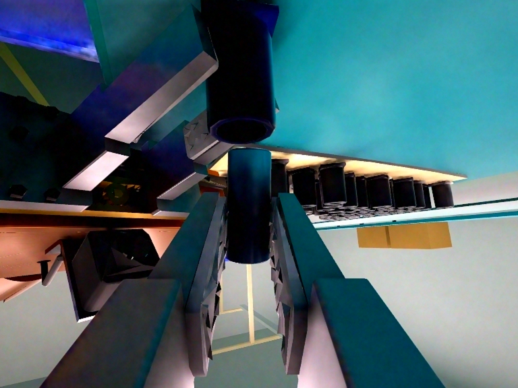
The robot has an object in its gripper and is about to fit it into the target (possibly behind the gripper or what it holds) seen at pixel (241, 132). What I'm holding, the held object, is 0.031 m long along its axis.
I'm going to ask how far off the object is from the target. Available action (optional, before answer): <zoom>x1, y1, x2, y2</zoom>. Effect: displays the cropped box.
<zoom>180, 80, 410, 310</zoom>
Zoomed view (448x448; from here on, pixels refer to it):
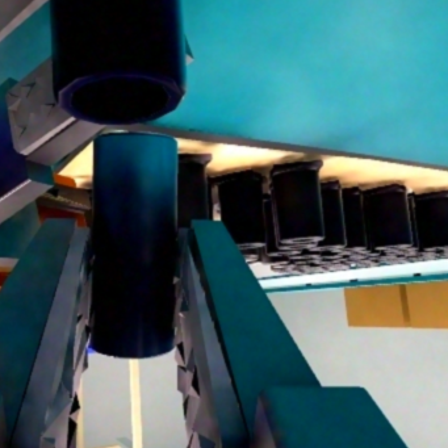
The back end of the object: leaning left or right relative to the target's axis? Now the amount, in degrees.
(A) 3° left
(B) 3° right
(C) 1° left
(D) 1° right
A
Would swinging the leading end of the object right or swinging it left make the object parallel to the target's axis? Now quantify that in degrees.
3° left
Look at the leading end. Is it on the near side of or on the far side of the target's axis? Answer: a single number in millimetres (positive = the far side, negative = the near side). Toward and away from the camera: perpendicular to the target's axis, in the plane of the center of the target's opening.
3.3
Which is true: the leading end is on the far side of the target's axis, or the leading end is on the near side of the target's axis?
Far side
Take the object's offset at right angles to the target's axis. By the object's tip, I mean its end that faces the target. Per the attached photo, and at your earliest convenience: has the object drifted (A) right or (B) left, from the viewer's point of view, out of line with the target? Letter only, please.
A
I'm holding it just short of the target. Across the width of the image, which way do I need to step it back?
To the left.
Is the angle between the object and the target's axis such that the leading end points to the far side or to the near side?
Near side
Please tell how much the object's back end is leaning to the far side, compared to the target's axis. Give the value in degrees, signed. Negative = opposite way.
10
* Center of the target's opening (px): [120, 101]
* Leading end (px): [135, 139]
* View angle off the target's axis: 66°
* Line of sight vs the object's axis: 80°
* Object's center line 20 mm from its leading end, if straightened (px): [142, 274]
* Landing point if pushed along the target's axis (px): [134, 110]
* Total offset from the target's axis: 3.9 mm
